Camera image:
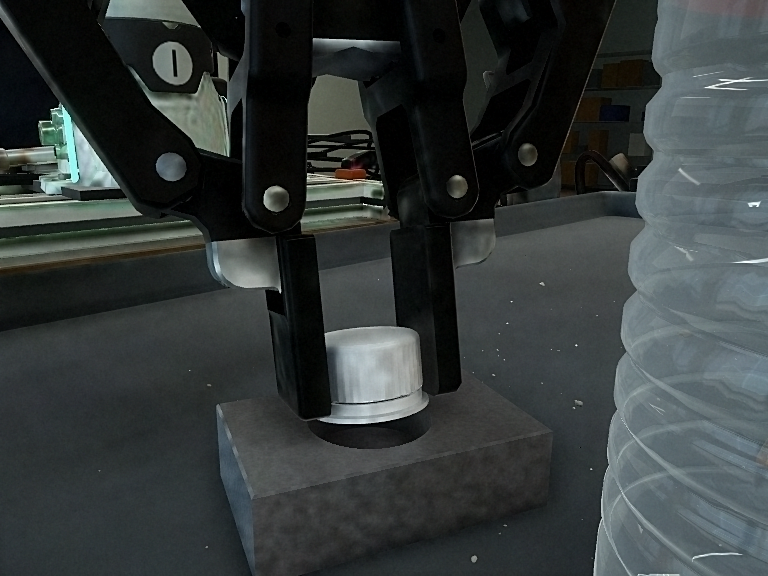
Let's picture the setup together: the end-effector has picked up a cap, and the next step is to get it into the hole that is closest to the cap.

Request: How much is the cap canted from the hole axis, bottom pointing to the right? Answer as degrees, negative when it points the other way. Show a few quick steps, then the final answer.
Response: Bottom at [368, 406]
10 mm back along its center line: [365, 363]
If it were straight, that would be at [368, 365]
The difference has a component of 3.8 px to the left
At about 4.47 px/mm, that's 3.8 / 4.47 = 0.9 mm
Its top leans asin(0.9 / 10) = 5° that way, so its bottom points to the right
Answer: 5
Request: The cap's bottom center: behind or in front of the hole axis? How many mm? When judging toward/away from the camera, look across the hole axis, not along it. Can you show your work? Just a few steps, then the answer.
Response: Bottom at [368, 406], hole at [369, 417]
Gap along the axis ≈ 3.0 mm
Pushed straight in, it lands at [368, 418]
Its miss has a component of 1.5 px toward the viewer
Scale that way ≈ 2.01 px/mm
Offset = 1.5 / 2.01 = 0.7 mm
Answer: 0.7 mm in front
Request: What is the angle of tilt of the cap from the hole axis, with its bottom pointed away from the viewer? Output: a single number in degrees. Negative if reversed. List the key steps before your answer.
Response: If it were straight, the cap would be seen about 64° from end-on
It's seen about 74° from end-on
Its top leans 74 - 64 = 10° away from the viewer, so its bottom points toward the viewer
Answer: -10
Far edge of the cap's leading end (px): [369, 391]
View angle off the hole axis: 63°
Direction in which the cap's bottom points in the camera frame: [0.08, 0.99, 0.09]
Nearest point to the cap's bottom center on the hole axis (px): [369, 405]
